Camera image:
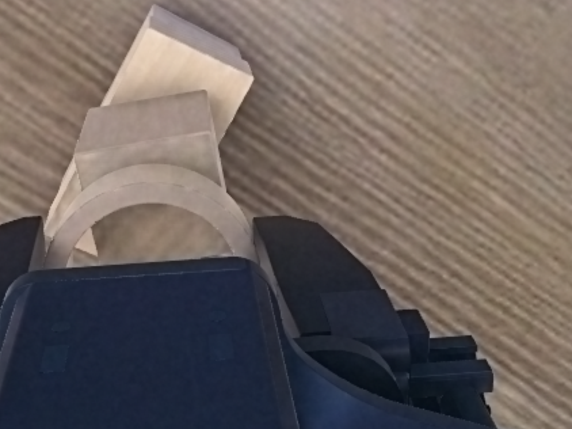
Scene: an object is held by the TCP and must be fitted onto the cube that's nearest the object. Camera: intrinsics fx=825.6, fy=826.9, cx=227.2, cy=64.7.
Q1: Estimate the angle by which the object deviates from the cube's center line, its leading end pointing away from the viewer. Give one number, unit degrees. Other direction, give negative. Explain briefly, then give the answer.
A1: If it were straight, the object would be seen about 28° from end-on
It's seen about 20° from end-on
Its back end leans 28 - 20 = 8° toward the viewer, so its leading end points away from the viewer
So: 8
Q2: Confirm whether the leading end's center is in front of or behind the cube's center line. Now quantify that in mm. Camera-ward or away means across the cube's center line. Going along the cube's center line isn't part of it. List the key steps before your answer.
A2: Leading end at [154, 261], cube at [155, 204]
Gap along the axis ≈ 7.1 mm
Pushed straight on, it lands at [155, 245]
Its miss has a component of 40.4 px away from the viewer
Scale that way ≈ 4.33 px/mm
Offset = 40.4 / 4.33 = 9.3 mm
So: Behind, 9.3 mm
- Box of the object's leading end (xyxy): [51, 163, 255, 356]
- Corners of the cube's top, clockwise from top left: [71, 153], [213, 129], [235, 253], [98, 277]
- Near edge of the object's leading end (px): [159, 161]
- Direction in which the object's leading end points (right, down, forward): [-0.07, -0.11, 0.99]
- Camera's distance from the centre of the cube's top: 17.8 cm
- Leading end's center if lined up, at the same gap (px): [154, 219]
